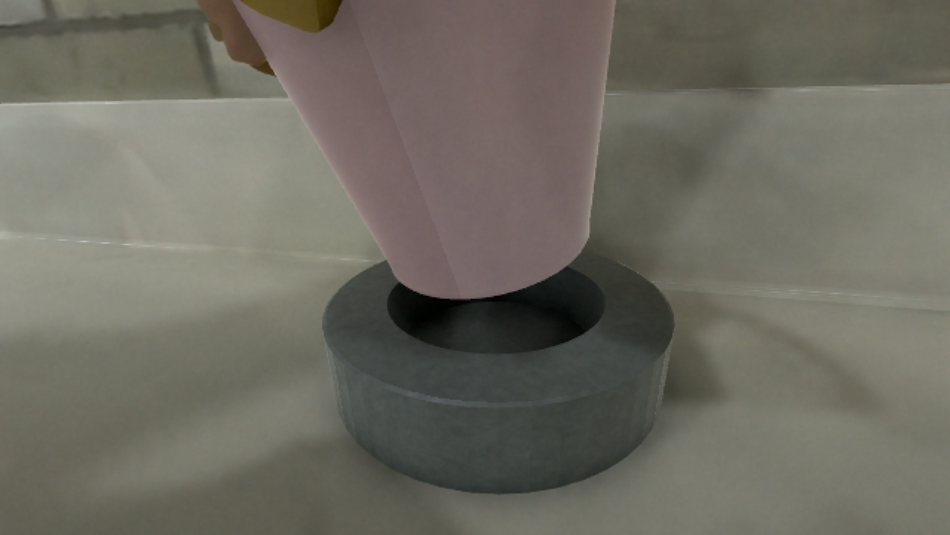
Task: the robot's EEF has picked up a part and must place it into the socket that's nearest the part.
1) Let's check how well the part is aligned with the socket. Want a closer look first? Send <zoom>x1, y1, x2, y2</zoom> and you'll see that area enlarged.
<zoom>170, 10, 690, 530</zoom>
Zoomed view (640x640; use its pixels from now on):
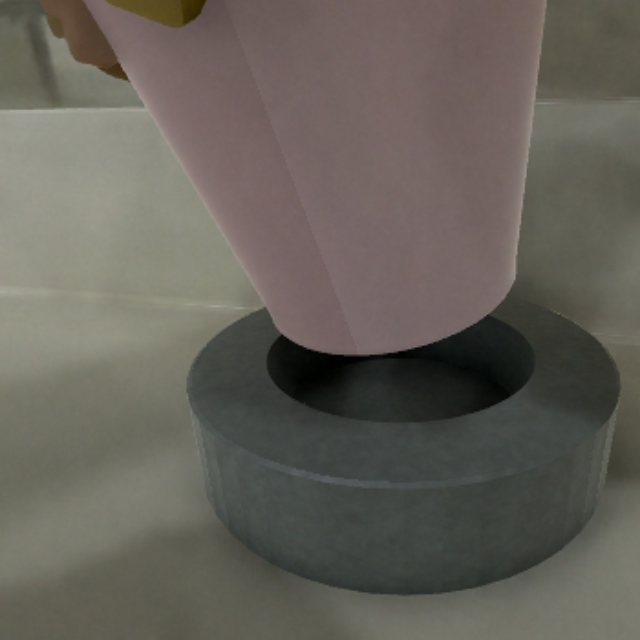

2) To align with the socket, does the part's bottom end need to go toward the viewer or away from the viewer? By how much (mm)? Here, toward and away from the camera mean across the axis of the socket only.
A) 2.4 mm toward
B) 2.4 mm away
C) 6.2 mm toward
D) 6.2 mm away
A

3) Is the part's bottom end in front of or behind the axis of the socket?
Behind

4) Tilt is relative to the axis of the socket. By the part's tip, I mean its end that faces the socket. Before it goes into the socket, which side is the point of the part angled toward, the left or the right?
It's angled toward the right.

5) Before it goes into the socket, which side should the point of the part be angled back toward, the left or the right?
It should be angled back toward the left.

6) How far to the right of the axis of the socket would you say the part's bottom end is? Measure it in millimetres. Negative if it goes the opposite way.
-2.2

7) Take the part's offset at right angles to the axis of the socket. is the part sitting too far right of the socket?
no

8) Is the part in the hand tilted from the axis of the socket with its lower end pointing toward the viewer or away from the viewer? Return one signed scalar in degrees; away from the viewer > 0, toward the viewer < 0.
9
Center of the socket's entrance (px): [399, 348]
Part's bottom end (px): [390, 281]
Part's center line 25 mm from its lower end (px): [372, 199]
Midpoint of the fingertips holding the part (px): [158, 6]
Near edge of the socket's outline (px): [401, 422]
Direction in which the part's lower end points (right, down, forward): [0.20, 0.83, 0.52]
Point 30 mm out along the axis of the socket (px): [398, 250]
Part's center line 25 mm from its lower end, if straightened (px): [389, 193]
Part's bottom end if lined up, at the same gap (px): [398, 284]
